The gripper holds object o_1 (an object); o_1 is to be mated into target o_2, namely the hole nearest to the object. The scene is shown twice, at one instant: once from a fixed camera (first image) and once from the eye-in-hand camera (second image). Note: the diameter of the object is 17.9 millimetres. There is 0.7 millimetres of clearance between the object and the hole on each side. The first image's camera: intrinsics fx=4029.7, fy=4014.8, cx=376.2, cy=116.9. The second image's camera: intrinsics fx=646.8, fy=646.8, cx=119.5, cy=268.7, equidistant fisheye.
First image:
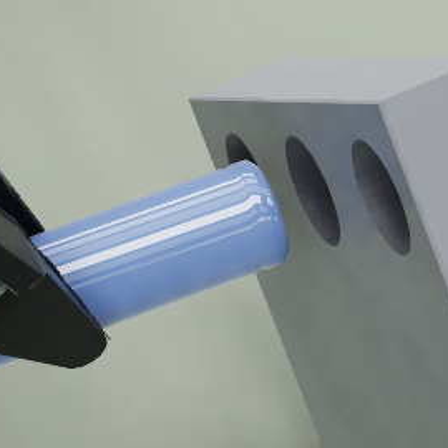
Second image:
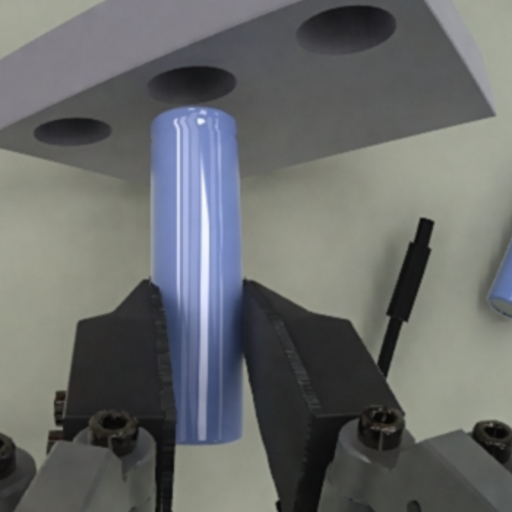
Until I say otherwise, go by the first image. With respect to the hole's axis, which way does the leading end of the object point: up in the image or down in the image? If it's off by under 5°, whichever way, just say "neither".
neither
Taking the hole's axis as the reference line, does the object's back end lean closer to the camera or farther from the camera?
farther
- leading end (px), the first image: [268, 209]
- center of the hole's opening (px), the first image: [312, 191]
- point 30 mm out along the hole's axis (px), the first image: [146, 261]
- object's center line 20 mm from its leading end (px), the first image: [154, 251]
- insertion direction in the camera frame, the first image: [0.88, -0.37, 0.28]
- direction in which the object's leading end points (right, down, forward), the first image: [0.91, -0.33, 0.24]
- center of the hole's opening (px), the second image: [191, 86]
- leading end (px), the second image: [193, 121]
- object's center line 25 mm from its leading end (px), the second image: [196, 238]
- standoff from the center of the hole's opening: 8 mm
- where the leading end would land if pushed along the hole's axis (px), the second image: [190, 87]
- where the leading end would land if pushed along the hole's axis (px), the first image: [312, 191]
